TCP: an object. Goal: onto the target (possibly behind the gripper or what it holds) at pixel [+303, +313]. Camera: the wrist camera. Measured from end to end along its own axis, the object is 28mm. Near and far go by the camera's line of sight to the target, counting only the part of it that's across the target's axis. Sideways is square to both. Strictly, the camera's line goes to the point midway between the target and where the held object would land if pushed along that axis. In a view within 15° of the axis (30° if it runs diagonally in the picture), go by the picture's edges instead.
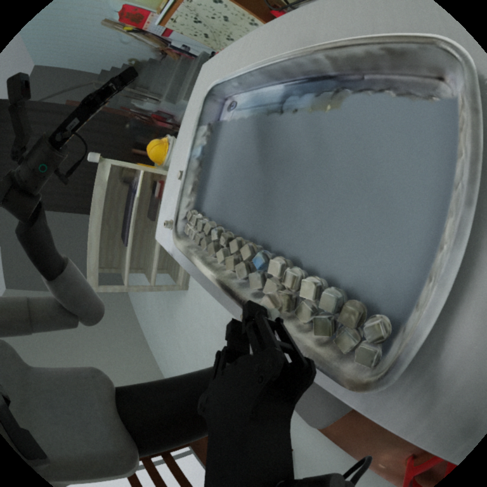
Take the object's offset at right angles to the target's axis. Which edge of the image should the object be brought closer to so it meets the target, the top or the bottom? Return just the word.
bottom
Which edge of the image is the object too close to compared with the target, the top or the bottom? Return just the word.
top
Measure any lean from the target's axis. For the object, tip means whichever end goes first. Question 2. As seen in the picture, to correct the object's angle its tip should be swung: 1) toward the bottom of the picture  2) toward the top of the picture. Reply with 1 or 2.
2
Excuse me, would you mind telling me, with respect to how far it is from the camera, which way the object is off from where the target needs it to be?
Too far from the camera
